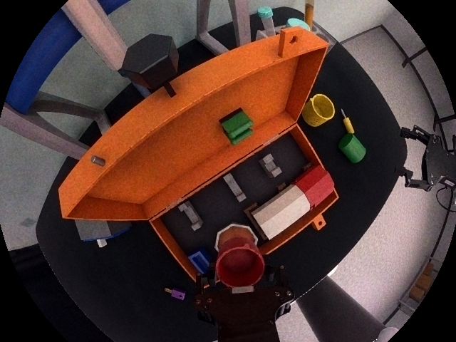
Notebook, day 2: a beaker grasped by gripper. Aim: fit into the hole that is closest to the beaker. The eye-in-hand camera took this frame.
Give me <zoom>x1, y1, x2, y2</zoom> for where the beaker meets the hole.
<zoom>210, 180, 310, 280</zoom>
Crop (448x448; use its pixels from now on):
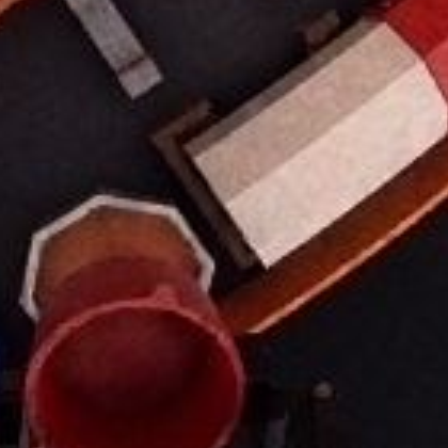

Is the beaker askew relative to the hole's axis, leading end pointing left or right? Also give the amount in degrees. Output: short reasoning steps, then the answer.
Leading end at [128, 339]
30 mm back along its center line: [132, 379]
If it were straight, that would be at [135, 388]
The difference has a component of 1.5 px left
At about 3.76 px/mm, that's 1.5 / 3.76 = 0.4 mm
Its back end leans asin(0.4 / 30) = 1° that way, so its leading end points right
Answer: 1° right

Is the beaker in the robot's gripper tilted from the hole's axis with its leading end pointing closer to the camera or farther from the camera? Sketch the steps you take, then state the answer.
If it were straight, the beaker would be seen about 28° from end-on
It's seen about 22° from end-on
Its back end leans 28 - 22 = 6° closer to the camera, so its leading end points farther from the camera
Answer: farther

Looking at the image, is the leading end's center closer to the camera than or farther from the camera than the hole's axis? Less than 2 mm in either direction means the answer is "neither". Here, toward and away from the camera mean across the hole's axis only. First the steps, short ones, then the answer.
Leading end at [128, 339], hole at [117, 286]
Gap along the axis ≈ 41.7 mm
Pushed straight in, it lands at [119, 287]
Its miss has a component of 1.4 px farther from the camera
Scale that way ≈ 2.47 px/mm
Offset = 1.4 / 2.47 = 0.6 mm
Answer: neither
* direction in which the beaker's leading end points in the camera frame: [0.02, 0.14, 0.99]
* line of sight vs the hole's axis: 24°
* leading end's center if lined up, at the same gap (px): [125, 338]
